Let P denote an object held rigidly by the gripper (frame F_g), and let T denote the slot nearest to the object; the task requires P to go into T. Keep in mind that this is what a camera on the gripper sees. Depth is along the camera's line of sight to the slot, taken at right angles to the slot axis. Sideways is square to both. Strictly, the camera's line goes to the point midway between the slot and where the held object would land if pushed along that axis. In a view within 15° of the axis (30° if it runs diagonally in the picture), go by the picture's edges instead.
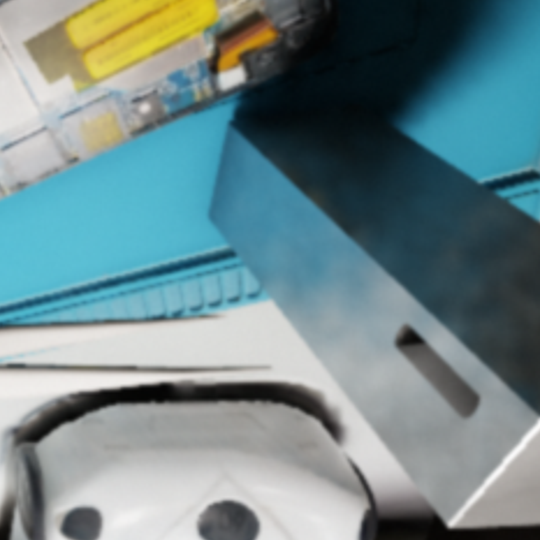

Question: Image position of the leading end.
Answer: (248, 340)
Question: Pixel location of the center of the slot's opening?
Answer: (433, 368)
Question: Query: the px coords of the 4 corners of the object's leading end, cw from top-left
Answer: (227, 313), (273, 367), (272, 370), (226, 316)
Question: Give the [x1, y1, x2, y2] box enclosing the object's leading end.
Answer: [226, 313, 273, 370]
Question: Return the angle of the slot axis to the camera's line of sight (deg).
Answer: 55
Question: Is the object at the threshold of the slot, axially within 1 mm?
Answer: no
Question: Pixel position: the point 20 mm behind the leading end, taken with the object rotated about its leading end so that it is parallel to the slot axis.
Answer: (135, 350)
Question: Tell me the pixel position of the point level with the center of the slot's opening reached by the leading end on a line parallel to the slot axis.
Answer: (441, 323)
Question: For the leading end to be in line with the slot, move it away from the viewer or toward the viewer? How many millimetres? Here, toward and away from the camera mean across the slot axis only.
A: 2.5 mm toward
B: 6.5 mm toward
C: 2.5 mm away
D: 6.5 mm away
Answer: D
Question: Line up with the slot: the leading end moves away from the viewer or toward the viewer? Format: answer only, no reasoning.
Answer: away
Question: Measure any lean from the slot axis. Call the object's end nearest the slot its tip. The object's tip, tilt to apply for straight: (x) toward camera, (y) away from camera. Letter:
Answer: x
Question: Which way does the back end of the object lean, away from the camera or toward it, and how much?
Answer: Toward the camera, 2 degrees.
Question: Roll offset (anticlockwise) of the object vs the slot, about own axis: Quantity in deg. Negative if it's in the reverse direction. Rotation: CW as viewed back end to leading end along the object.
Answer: 9
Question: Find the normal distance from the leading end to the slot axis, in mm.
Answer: 9.8
